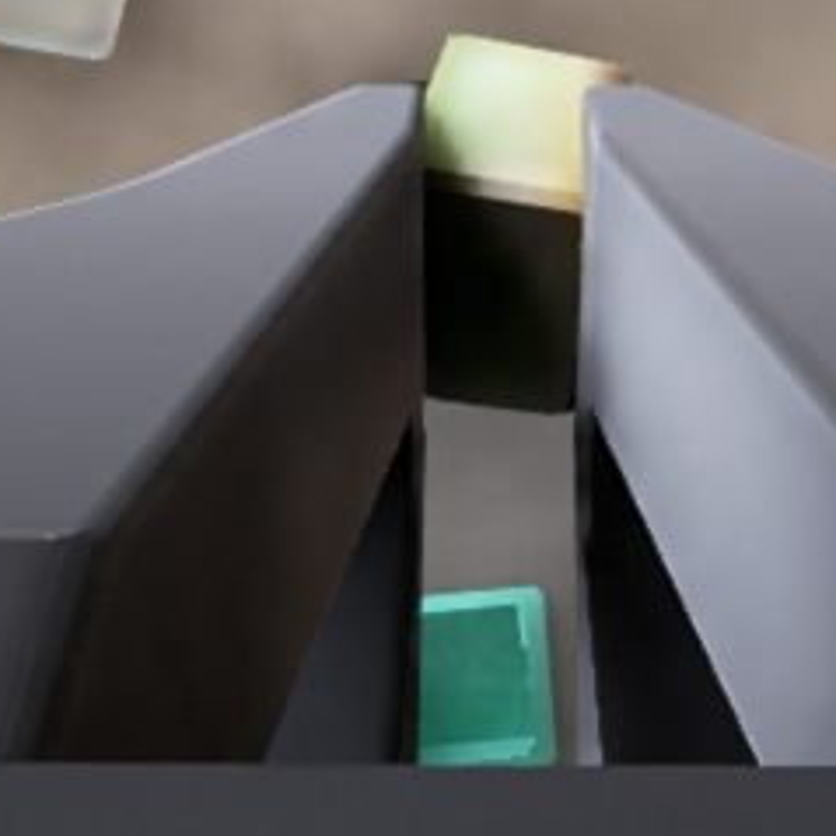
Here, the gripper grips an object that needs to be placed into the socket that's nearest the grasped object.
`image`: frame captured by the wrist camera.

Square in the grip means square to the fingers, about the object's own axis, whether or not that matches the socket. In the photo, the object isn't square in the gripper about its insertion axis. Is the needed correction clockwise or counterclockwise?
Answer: Counterclockwise
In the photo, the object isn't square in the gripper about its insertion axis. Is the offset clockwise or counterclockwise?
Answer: Clockwise
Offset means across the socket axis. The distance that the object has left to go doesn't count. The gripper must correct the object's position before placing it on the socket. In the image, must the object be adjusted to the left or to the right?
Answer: To the left
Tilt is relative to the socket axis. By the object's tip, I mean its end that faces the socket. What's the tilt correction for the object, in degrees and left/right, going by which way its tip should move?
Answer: 4.8° right
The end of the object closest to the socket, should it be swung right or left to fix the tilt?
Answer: It should be swung right.
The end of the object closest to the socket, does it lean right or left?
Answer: It leans left.
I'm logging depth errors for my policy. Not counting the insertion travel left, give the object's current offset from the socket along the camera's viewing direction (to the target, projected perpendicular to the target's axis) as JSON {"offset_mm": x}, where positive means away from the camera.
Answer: {"offset_mm": 5.5}
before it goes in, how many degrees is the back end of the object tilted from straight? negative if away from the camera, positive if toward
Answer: +11.2°
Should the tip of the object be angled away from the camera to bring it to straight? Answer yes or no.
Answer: no
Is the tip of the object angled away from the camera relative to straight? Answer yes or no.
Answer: yes
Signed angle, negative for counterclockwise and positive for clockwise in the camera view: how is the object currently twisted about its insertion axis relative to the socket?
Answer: 15.1°
